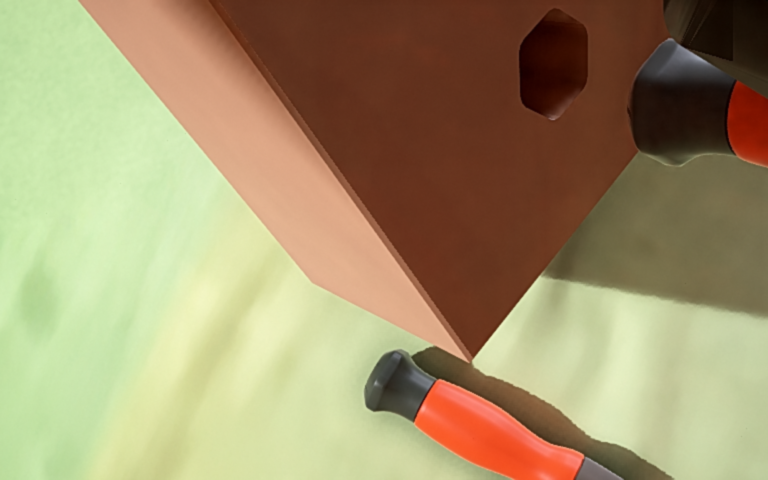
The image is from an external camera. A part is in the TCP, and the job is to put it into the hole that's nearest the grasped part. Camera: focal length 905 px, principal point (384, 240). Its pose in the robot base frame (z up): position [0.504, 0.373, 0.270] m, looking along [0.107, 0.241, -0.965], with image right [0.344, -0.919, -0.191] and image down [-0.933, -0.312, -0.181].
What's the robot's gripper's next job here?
Tilt the part's tail end 4 degrees toward the bottom of the picture and 2 degrees toward the viewer, pivoting on its leading end. Move the part 3 mm toward the top of the picture and 12 mm away from the viewer. Then slide it straight in.
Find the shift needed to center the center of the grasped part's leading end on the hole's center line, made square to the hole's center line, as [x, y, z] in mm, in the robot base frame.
[7.4, -6.5, -8.4]
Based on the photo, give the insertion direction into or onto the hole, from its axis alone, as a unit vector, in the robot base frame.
[0.10, 0.83, -0.55]
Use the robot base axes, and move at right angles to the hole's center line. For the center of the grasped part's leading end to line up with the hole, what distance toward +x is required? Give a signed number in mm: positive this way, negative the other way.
7
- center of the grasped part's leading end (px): (650, 101)
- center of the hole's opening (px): (554, 65)
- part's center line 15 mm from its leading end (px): (753, 110)
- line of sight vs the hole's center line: 49 degrees
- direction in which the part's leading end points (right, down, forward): [-0.66, -0.19, 0.73]
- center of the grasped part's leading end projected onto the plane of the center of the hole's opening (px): (501, 76)
